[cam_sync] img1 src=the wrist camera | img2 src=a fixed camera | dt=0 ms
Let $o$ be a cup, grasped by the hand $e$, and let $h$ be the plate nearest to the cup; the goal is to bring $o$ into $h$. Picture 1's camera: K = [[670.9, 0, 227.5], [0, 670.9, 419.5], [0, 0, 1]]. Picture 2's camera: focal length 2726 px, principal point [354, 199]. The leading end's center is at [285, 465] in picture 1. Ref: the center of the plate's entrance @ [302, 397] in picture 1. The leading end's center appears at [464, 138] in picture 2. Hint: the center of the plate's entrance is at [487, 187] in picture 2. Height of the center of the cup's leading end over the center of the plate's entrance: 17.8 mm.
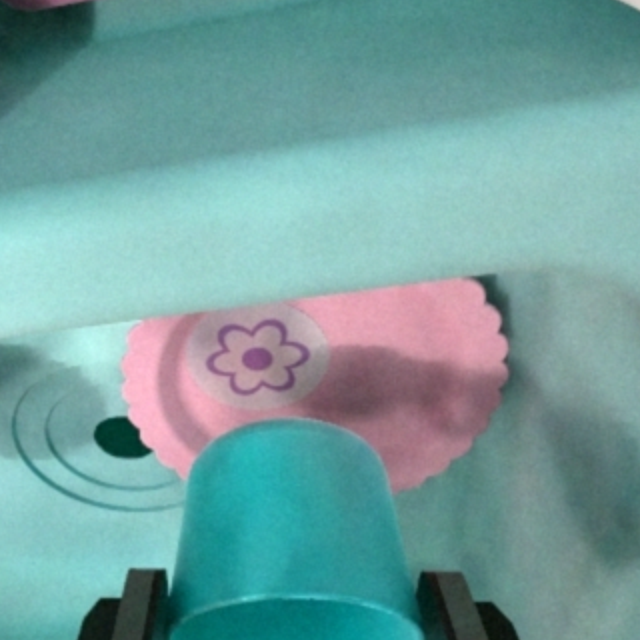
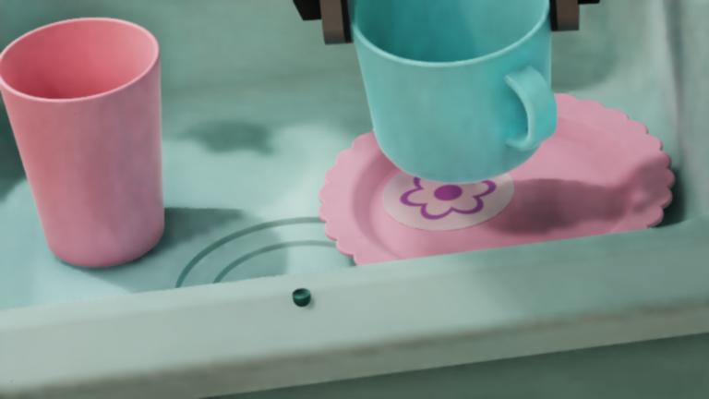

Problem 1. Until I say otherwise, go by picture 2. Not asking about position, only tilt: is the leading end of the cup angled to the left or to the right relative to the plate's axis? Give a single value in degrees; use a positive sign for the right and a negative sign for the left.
+0.6
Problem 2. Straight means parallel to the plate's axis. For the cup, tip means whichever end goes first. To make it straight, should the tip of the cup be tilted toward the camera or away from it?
The tip should be tilted 6.5° toward the camera.
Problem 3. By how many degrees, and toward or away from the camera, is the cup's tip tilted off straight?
6.5 degrees, away from the camera.
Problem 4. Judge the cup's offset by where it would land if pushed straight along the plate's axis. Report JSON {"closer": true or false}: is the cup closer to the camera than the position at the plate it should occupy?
{"closer": true}
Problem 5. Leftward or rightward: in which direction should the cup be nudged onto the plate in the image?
Rightward
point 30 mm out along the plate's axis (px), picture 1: [310, 496]
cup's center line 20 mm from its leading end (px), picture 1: [288, 544]
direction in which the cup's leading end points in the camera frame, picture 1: [0.02, -0.79, 0.61]
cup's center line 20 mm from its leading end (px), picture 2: [457, 75]
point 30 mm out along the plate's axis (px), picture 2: [479, 87]
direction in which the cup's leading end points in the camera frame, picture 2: [0.11, 0.76, 0.64]
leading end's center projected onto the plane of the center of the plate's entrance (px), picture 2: [469, 197]
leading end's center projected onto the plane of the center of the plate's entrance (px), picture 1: [282, 410]
